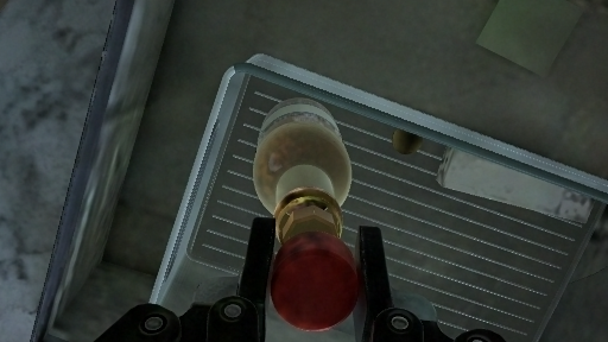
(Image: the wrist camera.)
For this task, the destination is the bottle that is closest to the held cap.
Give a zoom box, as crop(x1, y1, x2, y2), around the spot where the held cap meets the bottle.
crop(230, 170, 390, 330)
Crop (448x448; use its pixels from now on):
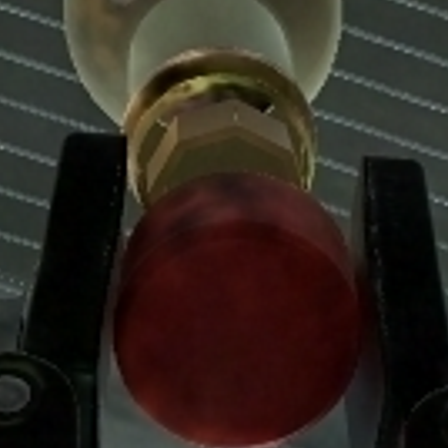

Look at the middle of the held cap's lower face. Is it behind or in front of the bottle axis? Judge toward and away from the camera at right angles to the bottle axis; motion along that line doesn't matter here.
In front

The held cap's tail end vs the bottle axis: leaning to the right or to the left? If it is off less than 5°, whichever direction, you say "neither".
neither

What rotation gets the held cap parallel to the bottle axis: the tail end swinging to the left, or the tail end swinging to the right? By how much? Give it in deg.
1° right

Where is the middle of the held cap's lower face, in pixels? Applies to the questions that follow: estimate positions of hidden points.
x=236, y=280

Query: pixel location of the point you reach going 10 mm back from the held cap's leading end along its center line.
x=238, y=324

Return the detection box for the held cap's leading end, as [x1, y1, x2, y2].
[120, 170, 351, 385]

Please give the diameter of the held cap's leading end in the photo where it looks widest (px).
233

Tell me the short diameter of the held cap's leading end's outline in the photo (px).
215

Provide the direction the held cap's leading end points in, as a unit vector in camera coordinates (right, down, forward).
[-0.01, -0.27, 0.96]

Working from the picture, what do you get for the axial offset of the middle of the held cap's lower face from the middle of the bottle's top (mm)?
31.0

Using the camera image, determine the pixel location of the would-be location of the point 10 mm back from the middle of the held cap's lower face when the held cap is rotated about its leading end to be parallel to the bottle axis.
x=241, y=322

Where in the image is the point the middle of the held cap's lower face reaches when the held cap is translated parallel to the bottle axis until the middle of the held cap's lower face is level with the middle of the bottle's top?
x=224, y=174
